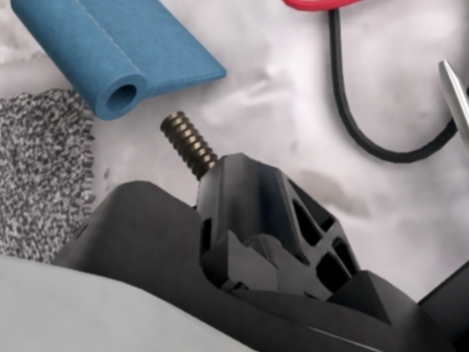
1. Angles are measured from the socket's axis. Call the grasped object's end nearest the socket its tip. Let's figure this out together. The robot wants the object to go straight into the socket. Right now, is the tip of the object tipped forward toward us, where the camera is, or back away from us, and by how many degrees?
Back away from us, 5 degrees.
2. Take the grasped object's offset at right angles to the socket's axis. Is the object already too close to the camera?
No
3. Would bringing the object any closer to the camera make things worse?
No
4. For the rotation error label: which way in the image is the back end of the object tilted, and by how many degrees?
Left, 4°
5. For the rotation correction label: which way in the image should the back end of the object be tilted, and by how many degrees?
Right, 4°
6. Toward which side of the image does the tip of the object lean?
Right
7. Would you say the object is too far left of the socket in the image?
No
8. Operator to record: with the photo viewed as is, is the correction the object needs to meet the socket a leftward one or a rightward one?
Leftward
